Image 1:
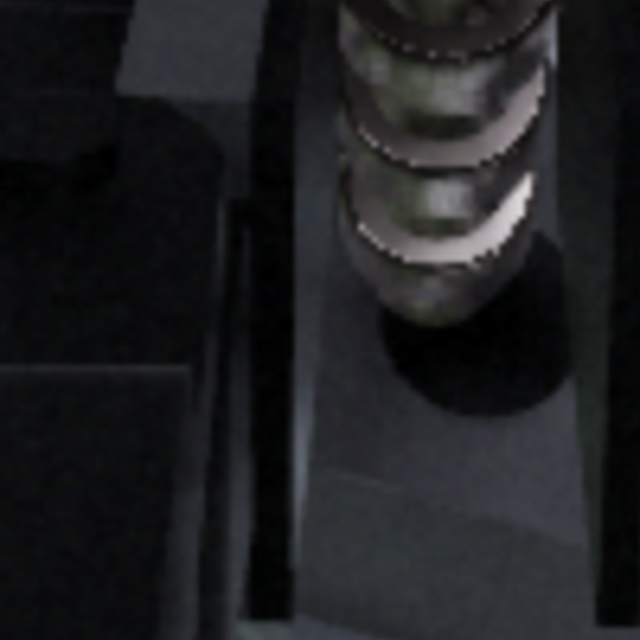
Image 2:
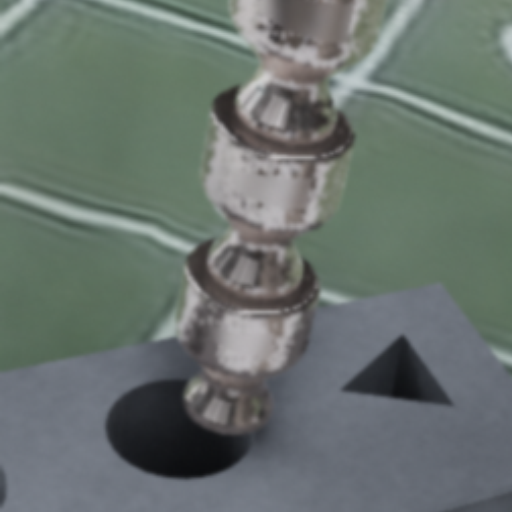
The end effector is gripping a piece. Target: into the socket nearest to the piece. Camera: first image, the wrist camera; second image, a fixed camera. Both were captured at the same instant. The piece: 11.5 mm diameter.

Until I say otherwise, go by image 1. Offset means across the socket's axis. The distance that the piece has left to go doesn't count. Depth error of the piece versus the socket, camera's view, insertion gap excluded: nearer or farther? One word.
farther
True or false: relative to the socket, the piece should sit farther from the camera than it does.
False
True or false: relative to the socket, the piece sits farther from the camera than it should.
True
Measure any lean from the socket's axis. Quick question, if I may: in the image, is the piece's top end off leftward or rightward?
It is off 5° leftward.
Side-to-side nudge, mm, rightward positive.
4 mm
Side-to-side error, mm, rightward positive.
-4 mm
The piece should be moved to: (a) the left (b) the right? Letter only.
b
